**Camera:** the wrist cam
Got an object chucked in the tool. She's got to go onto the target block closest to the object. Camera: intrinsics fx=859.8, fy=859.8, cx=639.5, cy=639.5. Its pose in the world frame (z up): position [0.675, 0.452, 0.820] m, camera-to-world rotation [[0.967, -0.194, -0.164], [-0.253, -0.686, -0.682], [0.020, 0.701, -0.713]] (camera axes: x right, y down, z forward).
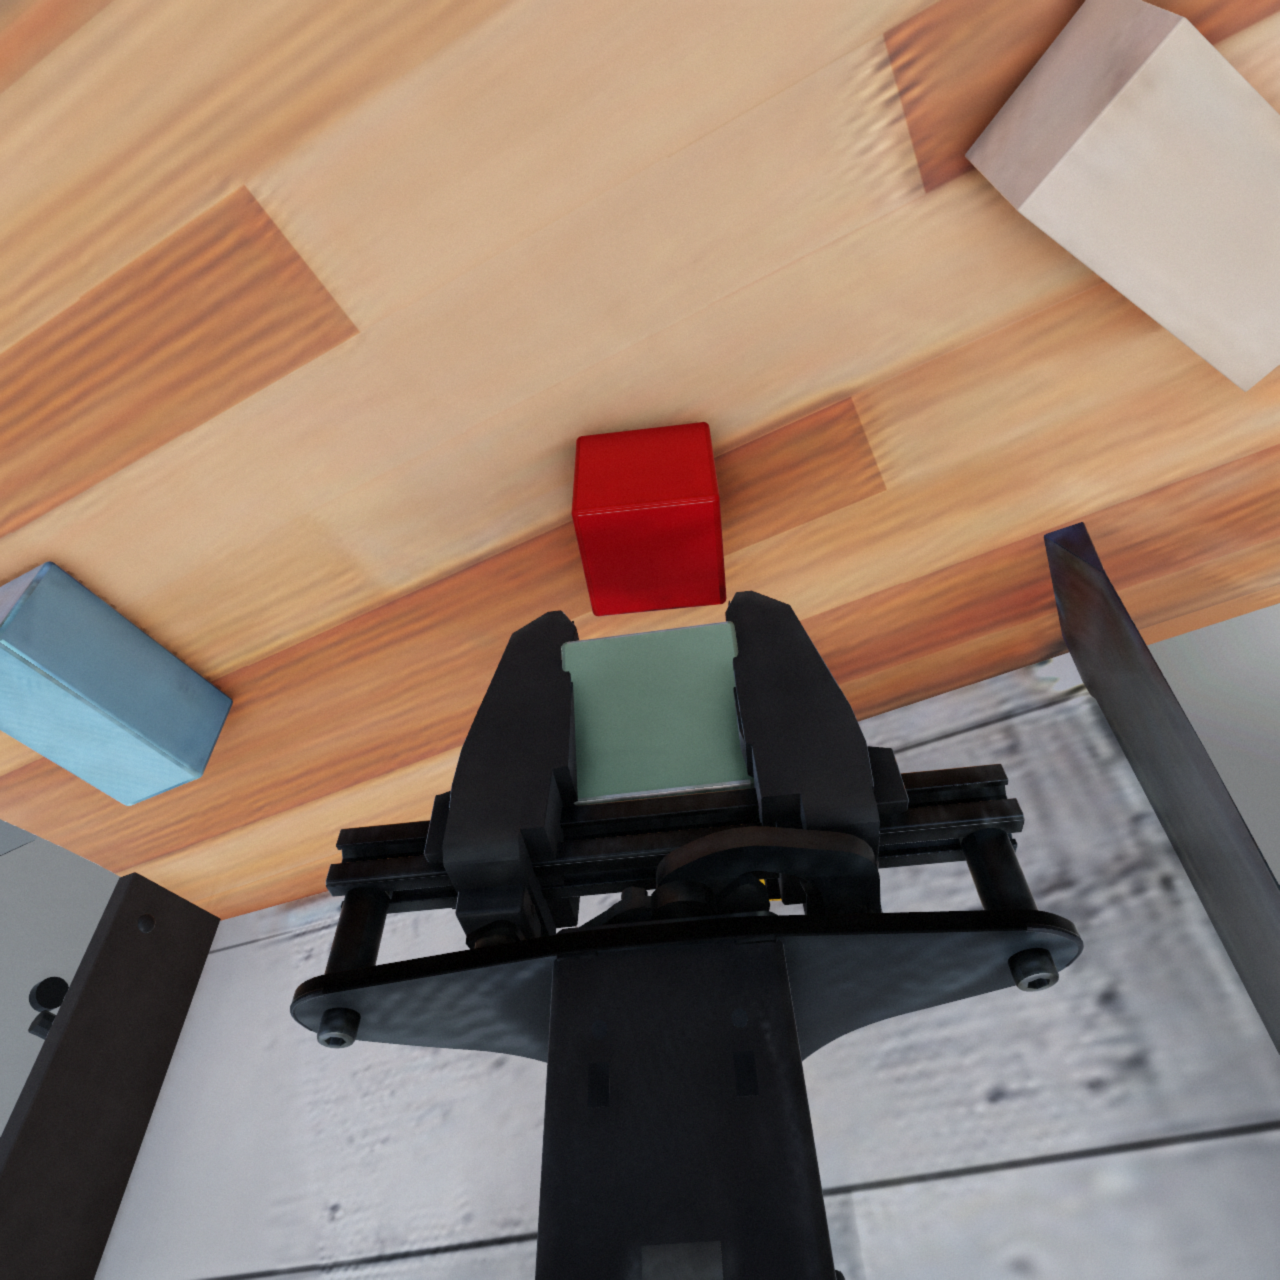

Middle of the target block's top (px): (652, 562)
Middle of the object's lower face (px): (656, 667)
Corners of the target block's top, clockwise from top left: (569, 513), (720, 496), (727, 606), (593, 620)
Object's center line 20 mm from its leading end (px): (666, 772)
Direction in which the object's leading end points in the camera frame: [-0.07, -0.88, 0.47]
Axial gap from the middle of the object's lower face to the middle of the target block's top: 3.26 cm
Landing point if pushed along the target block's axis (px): (651, 554)
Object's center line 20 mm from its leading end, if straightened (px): (660, 755)
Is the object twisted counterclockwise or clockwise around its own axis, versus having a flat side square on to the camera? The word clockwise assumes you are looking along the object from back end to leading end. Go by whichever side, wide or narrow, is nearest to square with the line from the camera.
Counterclockwise
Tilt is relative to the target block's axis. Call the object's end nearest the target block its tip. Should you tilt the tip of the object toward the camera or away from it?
away
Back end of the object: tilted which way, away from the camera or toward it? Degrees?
Away from the camera, 18°
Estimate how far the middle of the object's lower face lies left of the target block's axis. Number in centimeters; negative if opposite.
0.02
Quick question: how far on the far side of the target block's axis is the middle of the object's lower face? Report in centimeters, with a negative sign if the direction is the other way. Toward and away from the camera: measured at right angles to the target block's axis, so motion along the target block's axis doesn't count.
-0.20
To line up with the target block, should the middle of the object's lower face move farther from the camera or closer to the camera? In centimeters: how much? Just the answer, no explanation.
Farther, 0.20 cm
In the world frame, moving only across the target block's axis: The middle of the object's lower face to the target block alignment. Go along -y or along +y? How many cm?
-y, 0.20 cm
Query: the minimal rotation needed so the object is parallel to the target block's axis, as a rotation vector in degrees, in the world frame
[-18, 1, 0]
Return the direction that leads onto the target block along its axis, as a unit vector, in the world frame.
[0.00, 0.00, -1.00]
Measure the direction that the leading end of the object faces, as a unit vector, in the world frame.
[0.02, 0.30, -0.95]
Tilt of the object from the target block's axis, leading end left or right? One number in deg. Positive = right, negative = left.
-2
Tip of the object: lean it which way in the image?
Right
